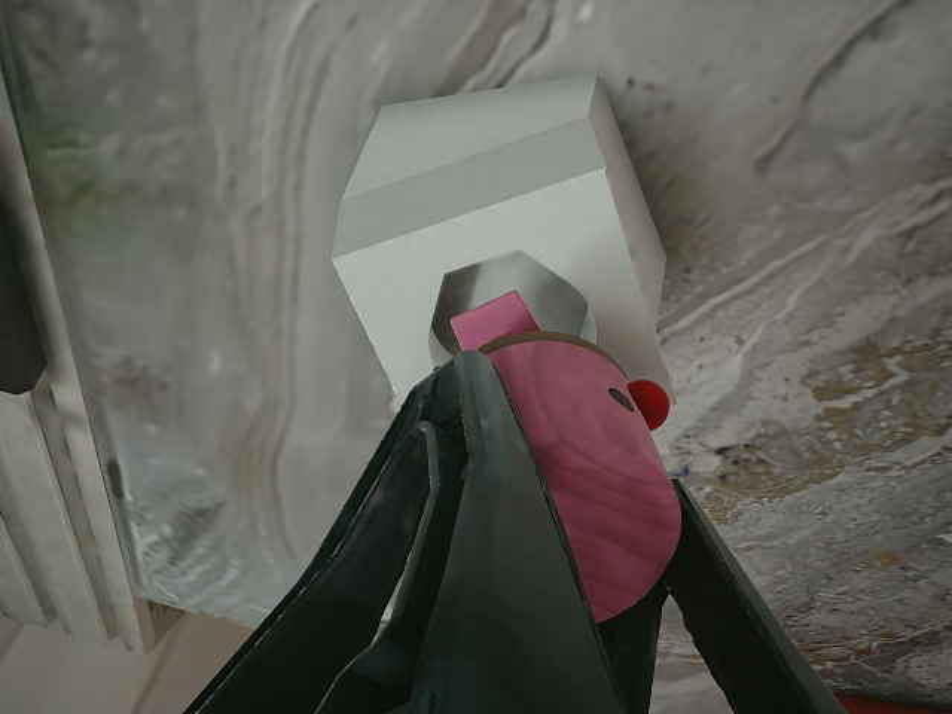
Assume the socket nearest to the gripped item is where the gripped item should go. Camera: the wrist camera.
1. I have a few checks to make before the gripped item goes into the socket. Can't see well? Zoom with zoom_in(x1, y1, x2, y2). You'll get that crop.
zoom_in(350, 160, 690, 500)
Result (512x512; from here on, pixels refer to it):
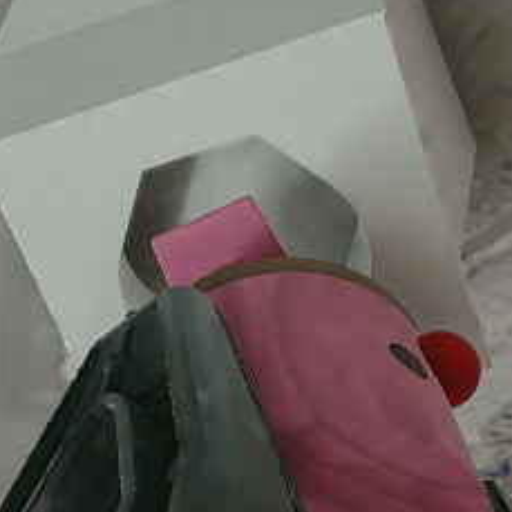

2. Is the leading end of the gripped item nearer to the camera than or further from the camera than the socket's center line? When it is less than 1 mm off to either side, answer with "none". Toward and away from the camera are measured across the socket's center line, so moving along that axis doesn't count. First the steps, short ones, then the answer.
Leading end at [252, 311], socket at [245, 271]
Gap along the axis ≈ 3.7 mm
Pushed straight in, it lands at [250, 293]
Its miss has a component of 22.9 px further from the camera
Scale that way ≈ 7.31 px/mm
Offset = 22.9 / 7.31 = 3.1 mm
Final answer: further

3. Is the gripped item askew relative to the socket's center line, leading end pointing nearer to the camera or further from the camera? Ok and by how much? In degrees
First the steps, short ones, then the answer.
If it were straight, the gripped item would be seen about 34° from end-on
It's seen about 33° from end-on
Its tail end leans 34 - 33 = 1° nearer to the camera, so its leading end points further from the camera
Final answer: further, 1°

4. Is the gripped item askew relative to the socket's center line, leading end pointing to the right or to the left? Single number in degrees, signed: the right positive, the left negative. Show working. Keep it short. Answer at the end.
Leading end at [252, 311]
30 mm back along its center line: [294, 472]
If it were straight, that would be at [274, 479]
The difference has a component of 21.2 px to the right
At about 10.18 px/mm, that's 21.2 / 10.18 = 2.1 mm
Its tail end leans asin(2.1 / 30) = 4° that way, so its leading end points to the left
Final answer: -4
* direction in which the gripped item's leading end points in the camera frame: [-0.10, -0.52, 0.85]
